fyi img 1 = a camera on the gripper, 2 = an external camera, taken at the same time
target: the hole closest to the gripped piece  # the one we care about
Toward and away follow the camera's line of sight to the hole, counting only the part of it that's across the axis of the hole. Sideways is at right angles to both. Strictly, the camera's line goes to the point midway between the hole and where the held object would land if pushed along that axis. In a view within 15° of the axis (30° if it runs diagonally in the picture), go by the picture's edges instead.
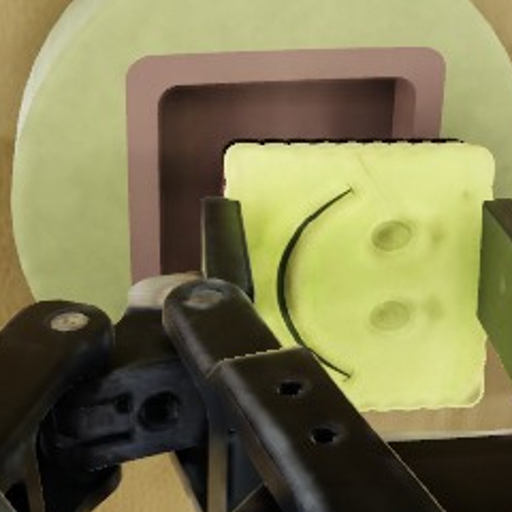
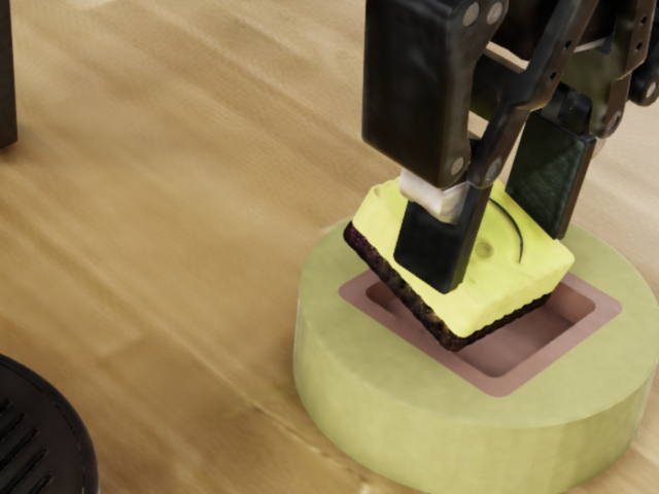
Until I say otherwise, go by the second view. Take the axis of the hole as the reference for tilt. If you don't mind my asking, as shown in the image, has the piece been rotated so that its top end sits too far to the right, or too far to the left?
Its top end sits 19° too far to the right.
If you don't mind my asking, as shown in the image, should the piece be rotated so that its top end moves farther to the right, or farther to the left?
Its top end should move 19° farther to the left.
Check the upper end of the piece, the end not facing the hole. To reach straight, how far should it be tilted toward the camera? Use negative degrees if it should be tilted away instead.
-3°
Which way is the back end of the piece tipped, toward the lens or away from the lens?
Toward the lens
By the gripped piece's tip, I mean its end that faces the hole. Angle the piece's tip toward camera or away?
toward
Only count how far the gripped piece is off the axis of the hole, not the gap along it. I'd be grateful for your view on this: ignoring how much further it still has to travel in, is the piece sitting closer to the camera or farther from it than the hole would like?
closer
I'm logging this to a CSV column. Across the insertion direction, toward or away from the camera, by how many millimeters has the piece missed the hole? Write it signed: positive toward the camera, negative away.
3.3
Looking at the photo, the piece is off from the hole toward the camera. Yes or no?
Yes
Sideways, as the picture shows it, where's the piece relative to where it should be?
Too far left
